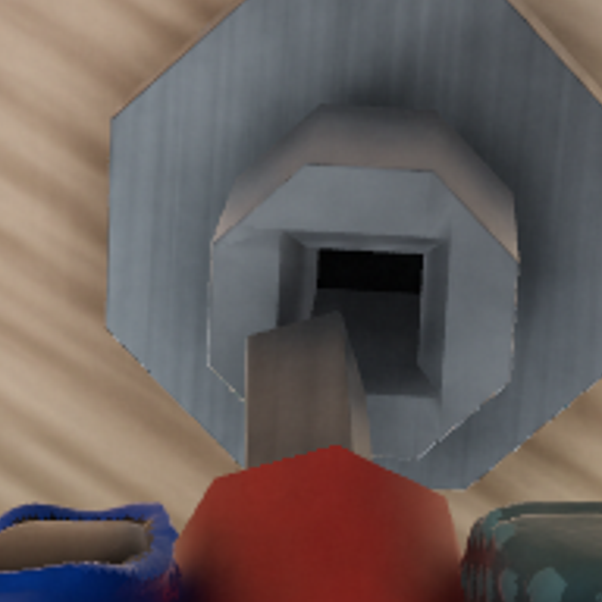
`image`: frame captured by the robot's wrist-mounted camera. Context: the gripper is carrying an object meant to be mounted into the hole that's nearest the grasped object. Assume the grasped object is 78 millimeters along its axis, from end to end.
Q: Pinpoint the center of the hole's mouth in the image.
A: (361, 314)
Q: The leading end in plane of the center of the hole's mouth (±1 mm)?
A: yes
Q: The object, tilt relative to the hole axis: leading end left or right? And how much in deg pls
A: 6° left
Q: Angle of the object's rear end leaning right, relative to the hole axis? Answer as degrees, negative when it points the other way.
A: +6
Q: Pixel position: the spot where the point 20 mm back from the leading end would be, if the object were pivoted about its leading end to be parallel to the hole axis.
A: (286, 452)
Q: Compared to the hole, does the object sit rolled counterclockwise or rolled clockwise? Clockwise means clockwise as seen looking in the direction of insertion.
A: counterclockwise
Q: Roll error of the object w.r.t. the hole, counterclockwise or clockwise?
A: counterclockwise
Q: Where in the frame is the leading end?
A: (305, 355)
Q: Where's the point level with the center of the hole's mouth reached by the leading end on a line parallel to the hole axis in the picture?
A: (306, 351)
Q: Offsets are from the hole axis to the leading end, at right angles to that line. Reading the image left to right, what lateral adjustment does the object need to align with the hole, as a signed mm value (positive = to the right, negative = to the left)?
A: +4 mm
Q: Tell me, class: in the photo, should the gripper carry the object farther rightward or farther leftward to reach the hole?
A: It should carry it farther rightward.
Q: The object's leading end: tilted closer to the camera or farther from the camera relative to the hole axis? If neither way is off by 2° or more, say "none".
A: closer
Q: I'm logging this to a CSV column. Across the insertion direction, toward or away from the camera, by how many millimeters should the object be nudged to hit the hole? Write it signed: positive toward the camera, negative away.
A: 4
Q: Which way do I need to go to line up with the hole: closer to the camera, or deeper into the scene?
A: Closer to the camera.
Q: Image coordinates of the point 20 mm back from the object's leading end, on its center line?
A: (311, 477)
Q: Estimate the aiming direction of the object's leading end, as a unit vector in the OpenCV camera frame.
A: [-0.09, -0.33, 0.94]
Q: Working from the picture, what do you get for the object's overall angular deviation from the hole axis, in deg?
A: 7
